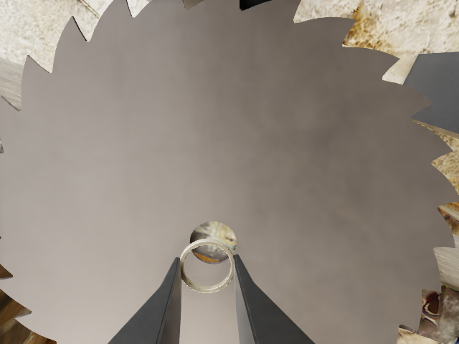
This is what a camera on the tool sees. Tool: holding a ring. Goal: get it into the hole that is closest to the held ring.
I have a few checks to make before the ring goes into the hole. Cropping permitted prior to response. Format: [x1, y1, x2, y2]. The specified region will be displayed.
[150, 170, 300, 320]
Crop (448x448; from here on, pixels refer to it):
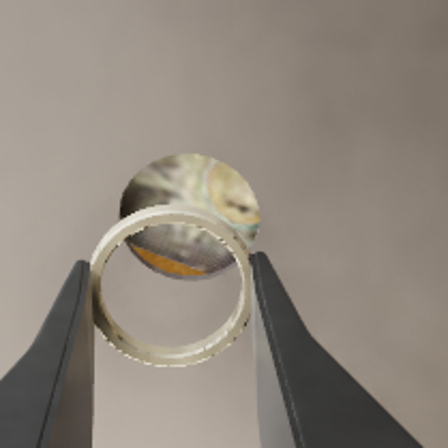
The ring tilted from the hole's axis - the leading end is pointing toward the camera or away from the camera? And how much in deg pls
Away, 5.7°
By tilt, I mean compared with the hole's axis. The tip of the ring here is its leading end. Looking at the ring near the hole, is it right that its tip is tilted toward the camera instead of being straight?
No
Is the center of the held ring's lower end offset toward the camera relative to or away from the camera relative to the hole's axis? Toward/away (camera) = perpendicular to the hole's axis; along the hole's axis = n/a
Toward
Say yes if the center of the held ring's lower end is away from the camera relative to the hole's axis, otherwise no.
No
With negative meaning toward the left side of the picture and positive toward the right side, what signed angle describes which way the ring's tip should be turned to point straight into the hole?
+4.5°
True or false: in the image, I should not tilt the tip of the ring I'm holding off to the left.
True
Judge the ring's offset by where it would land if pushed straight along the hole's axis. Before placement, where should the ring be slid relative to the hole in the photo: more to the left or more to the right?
It should be slid more to the right.
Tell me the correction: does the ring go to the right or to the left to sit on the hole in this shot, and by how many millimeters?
To the right, 1.2 millimeters
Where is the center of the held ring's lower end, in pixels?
(171, 282)
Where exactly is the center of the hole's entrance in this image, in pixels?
(189, 218)
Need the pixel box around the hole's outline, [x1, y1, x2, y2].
[118, 154, 259, 280]
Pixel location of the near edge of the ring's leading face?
(184, 204)
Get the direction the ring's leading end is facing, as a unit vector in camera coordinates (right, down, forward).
[-0.06, -0.20, 0.98]
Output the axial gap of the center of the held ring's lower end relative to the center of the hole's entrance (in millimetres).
36.5 mm
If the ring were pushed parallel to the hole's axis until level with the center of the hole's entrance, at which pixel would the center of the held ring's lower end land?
(187, 192)
